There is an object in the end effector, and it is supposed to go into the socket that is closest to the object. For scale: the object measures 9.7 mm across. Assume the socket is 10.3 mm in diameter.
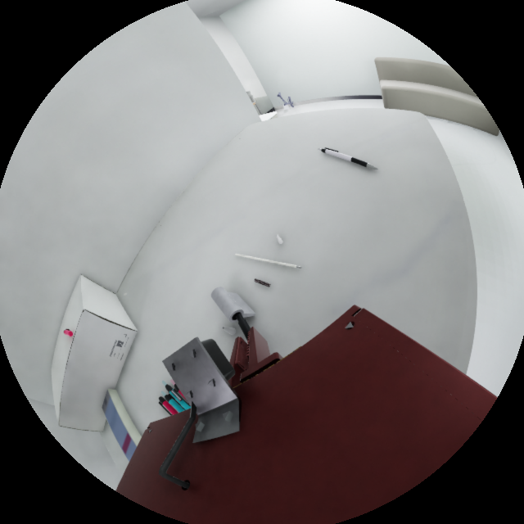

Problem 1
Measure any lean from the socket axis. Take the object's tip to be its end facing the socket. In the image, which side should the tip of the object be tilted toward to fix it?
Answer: Left
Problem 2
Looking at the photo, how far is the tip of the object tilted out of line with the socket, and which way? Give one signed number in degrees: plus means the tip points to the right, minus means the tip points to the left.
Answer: 10°
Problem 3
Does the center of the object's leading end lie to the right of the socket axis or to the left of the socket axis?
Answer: right
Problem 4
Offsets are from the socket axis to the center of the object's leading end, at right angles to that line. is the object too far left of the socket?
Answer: no
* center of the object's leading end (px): [238, 315]
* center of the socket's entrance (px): [236, 316]
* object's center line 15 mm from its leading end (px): [244, 326]
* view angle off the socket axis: 57°
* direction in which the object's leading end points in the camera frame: [-0.47, -0.57, 0.67]
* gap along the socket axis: 1 mm
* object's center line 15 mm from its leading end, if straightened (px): [246, 325]
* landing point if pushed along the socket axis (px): [238, 315]
